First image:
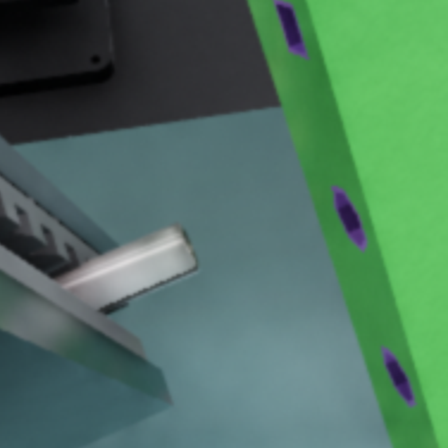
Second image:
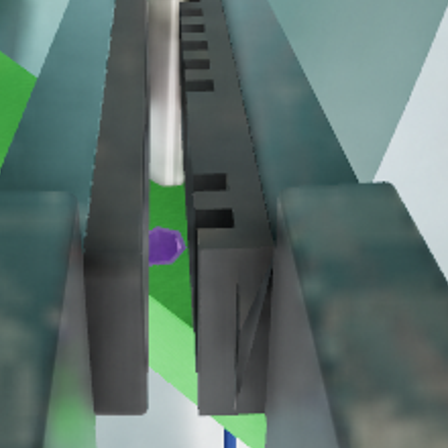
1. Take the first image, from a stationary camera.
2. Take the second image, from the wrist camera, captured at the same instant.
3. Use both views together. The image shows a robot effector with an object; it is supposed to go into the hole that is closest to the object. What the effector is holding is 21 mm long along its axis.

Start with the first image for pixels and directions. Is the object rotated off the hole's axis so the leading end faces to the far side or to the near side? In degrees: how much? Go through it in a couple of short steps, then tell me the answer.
If it were straight, the object would be seen about 84° from end-on
It's seen about 95° from end-on
Its back end leans 95 - 84 = 11° to the far side, so its leading end points to the near side
Answer: 11° to the near side

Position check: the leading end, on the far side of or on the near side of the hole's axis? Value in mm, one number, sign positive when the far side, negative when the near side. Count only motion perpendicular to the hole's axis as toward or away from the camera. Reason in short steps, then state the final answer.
The first image: leading end at [190, 245], hole at [349, 218]
The second image: leading end at [170, 176], hole at [158, 246]
Let g be the gap along the axis, d the offset away from the first image's camera, and s the offset downward in the first image
s ≈ -3.3 mm
In the first image it looks 12.4 mm out along the axis: 0.97 g + 0.26 d + 0.01 s = 12.4
In the second image it looks 2.4 mm across the axis (right is positive): 0.51 d - 0.86 s = 2.4
Solving: g = 13.0 mm, d = -0.9 mm
Answer: -0.9

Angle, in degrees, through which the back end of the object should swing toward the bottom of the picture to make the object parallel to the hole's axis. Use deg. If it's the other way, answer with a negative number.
1
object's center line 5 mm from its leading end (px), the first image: [133, 270]
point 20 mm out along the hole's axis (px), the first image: [128, 319]
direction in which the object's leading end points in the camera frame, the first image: [0.92, -0.39, -0.06]
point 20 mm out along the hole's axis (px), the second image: [136, 114]
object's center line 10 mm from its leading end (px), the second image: [168, 92]
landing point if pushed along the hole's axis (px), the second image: [182, 258]
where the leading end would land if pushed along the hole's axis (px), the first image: [335, 180]
